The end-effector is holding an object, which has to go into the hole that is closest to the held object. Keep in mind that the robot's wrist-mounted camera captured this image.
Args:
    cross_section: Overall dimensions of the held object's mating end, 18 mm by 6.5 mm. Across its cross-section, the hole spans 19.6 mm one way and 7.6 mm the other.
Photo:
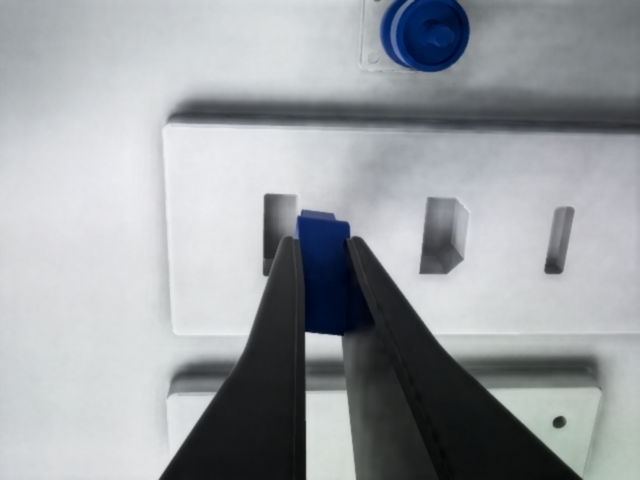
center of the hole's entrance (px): (280, 236)
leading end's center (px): (311, 253)
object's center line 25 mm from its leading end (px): (321, 304)
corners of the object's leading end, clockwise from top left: (301, 209), (334, 213), (320, 296), (288, 293)
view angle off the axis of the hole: 20°
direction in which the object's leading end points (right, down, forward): [-0.08, -0.31, 0.95]
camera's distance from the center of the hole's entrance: 14.1 cm
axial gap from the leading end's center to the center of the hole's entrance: 13.8 mm
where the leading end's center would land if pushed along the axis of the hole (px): (306, 230)
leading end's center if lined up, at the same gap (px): (282, 259)

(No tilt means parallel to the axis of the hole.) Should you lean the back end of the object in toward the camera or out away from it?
away

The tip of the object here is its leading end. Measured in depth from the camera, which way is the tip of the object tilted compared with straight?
Away from the camera

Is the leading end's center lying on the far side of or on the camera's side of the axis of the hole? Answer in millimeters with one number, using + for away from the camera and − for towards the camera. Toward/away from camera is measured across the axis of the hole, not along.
-0.5

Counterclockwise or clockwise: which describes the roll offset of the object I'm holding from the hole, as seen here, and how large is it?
Clockwise, 7°.

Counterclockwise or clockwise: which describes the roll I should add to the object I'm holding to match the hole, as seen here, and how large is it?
Counterclockwise, 7°.

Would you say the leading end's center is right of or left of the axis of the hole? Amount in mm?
right, 5.9 mm

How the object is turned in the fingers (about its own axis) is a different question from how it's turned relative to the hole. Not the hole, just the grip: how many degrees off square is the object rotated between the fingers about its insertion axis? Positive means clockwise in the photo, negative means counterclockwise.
7°

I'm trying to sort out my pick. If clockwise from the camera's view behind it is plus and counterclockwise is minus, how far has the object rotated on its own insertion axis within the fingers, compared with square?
7°
